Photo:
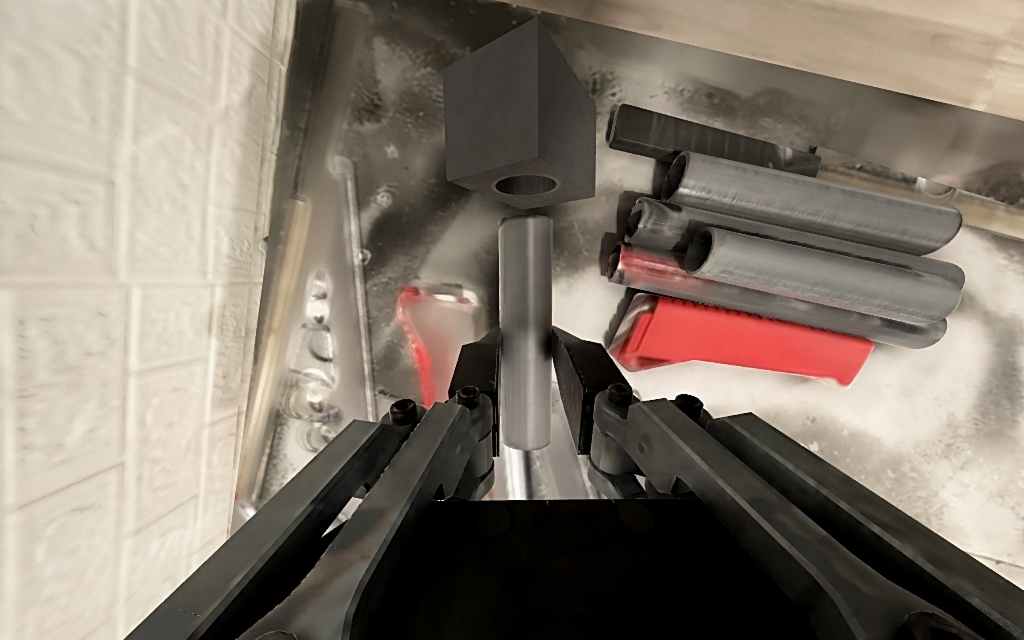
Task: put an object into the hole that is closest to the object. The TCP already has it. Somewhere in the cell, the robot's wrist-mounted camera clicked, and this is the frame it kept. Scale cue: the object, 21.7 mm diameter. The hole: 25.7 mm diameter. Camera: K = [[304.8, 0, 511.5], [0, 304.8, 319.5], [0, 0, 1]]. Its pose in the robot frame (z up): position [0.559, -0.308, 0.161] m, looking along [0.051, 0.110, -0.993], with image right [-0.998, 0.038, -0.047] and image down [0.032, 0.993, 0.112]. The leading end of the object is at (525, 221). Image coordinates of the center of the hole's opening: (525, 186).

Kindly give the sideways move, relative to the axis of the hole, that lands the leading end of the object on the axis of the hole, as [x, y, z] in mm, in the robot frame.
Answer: [-0.3, 0.0, -6.2]
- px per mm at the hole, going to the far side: 0.8
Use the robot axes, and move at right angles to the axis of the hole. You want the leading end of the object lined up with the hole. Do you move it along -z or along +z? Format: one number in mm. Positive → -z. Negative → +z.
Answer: 6.2
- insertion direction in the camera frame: [-0.02, -0.99, -0.11]
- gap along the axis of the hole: 15.7 mm
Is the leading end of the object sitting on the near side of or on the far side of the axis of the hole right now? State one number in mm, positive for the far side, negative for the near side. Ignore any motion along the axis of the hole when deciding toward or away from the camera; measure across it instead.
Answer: -6.2
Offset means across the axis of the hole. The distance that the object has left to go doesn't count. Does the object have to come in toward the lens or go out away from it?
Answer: out
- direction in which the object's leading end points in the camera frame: [-0.01, -1.00, -0.09]
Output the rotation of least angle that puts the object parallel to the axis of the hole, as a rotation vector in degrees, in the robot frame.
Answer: [-1, 0, 0]
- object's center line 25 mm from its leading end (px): (525, 283)
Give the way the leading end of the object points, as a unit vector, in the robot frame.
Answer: [-0.03, -1.00, -0.03]
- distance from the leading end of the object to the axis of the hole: 6.3 mm
